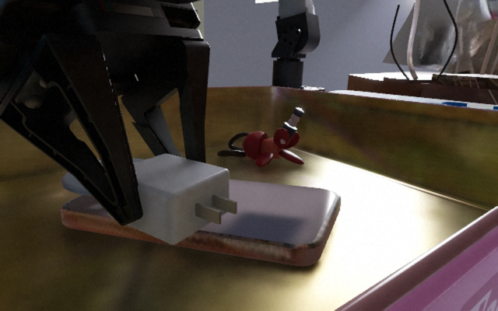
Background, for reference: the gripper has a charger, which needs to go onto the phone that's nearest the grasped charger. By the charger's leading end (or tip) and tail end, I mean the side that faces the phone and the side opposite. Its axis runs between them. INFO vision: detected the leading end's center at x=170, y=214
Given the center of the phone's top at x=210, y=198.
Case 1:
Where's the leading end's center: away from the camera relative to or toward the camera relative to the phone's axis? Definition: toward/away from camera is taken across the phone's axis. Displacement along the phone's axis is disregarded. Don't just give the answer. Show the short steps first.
Leading end at x=170, y=214, phone at x=210, y=198
Gap along the axis ≈ 2.1 mm
Pushed straight on, it lands at x=170, y=218
Its miss has a component of 18.2 px toward the camera
Scale that way ≈ 0.78 px/mm
Offset = 18.2 / 0.78 = 23.3 mm
Answer: Toward
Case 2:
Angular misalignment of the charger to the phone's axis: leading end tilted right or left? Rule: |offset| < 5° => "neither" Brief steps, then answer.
Leading end at x=170, y=214
20 mm back along its center line: x=168, y=179
If it were straight, that would be at x=168, y=179
The difference has a component of 0.5 px left
At about 2.03 px/mm, that's 0.5 / 2.03 = 0.2 mm
Its tail end leans asin(0.2 / 20) = 1° that way, so its leading end points right
Answer: neither
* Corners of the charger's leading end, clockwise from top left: x=107, y=217, x=167, y=191, x=230, y=212, x=173, y=247
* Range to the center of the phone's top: 20.5 cm
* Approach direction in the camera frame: [-0.03, 0.96, 0.29]
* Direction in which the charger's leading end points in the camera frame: [-0.02, 0.95, 0.30]
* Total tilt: 1°
